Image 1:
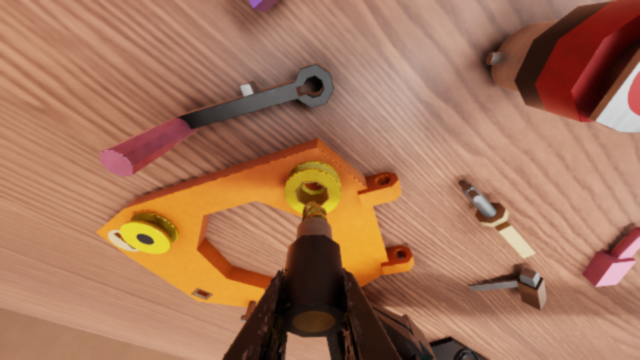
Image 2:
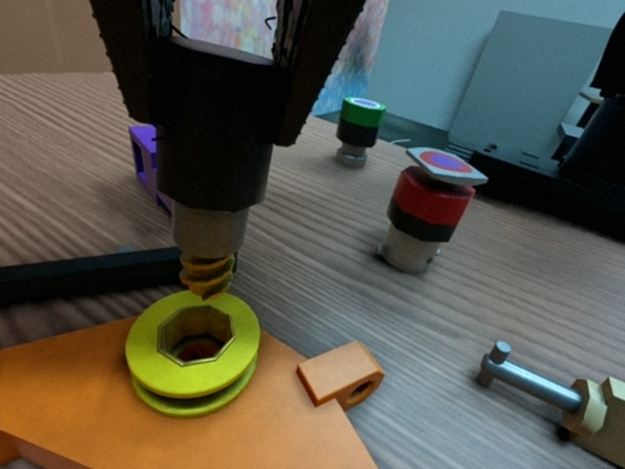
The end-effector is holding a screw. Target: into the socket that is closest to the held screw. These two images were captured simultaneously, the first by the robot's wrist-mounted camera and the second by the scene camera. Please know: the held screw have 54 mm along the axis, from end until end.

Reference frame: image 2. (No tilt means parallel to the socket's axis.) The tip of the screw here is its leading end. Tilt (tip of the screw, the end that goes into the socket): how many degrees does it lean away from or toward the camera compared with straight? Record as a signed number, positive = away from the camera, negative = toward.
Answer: -1.7°

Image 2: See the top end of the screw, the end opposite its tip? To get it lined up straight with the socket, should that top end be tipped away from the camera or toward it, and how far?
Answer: Toward the camera, 1.7 degrees.

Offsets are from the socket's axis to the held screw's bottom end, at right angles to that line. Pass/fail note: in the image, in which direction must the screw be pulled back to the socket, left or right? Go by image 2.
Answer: Left

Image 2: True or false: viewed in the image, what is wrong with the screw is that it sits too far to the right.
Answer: True

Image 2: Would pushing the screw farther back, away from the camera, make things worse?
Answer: Yes

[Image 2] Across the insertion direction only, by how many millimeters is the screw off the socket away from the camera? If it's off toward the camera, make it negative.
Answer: +2.0 mm

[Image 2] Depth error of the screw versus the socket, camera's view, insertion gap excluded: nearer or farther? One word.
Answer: farther

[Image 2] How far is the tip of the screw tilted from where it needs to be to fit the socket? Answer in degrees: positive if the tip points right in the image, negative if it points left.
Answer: -3.5°
